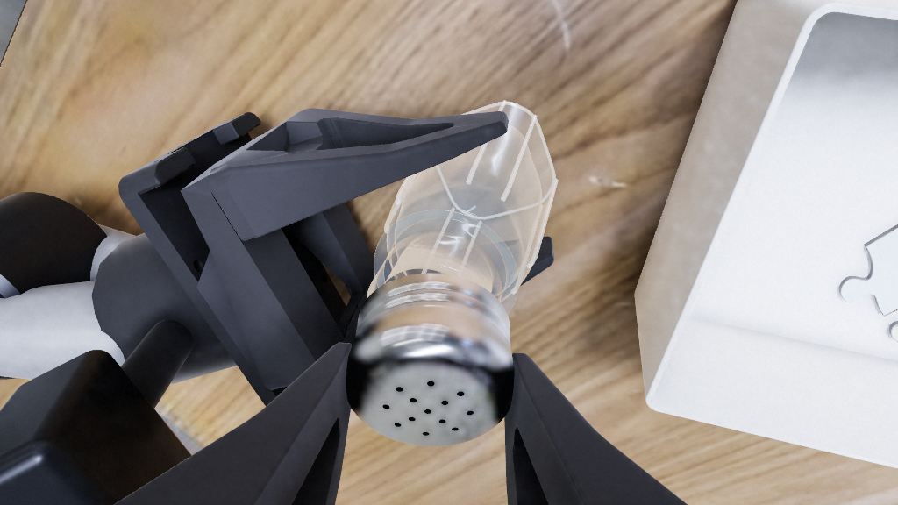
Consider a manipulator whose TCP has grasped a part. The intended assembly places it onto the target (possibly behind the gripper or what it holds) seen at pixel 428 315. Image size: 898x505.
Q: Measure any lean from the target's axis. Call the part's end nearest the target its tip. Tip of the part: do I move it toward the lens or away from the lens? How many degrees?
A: Away from the lens, 4°
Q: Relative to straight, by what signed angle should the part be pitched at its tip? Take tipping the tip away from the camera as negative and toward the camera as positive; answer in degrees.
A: -4°
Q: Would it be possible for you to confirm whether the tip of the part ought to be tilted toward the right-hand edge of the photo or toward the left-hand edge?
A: It ought to be tilted toward the right-hand edge.
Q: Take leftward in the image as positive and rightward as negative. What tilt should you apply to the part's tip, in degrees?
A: -13°
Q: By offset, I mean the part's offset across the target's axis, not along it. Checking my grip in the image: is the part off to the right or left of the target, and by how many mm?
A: Right, 2.3 mm
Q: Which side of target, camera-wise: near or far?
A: Near.
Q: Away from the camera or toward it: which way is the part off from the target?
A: toward
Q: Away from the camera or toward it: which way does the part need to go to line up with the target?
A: away
